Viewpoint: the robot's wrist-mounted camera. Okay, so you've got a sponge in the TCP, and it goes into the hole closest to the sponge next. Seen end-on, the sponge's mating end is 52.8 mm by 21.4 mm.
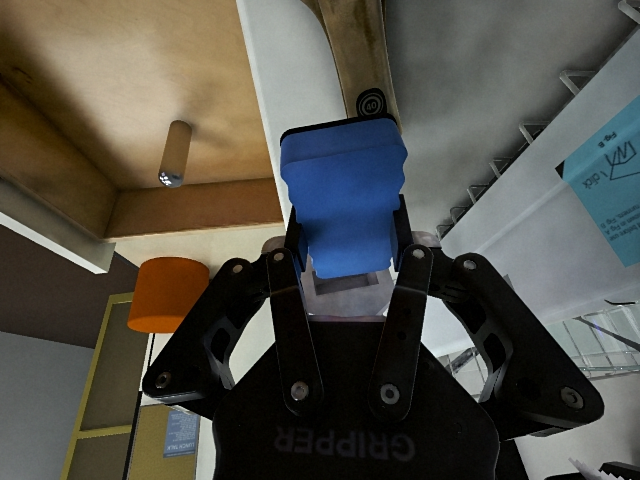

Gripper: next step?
Tilt the sponge's tail end 8° right and 3° closer to the camera, pivoting on its leading end. Twist it 5° counterclockwise, as seen from its tail end. Shift the sponge 3.5 mm left and 0.9 mm farther from the camera. Then push it straight in.
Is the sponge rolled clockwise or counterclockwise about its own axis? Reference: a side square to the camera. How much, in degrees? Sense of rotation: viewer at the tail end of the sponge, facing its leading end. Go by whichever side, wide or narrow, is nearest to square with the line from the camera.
4° counterclockwise
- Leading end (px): (352,261)
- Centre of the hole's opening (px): (344,277)
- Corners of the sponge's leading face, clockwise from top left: (319,254), (380,244), (387,270), (322,279)
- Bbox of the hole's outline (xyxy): [311, 260, 379, 295]
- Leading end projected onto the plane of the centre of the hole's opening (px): (348,279)
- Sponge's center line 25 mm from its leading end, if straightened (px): (355,246)
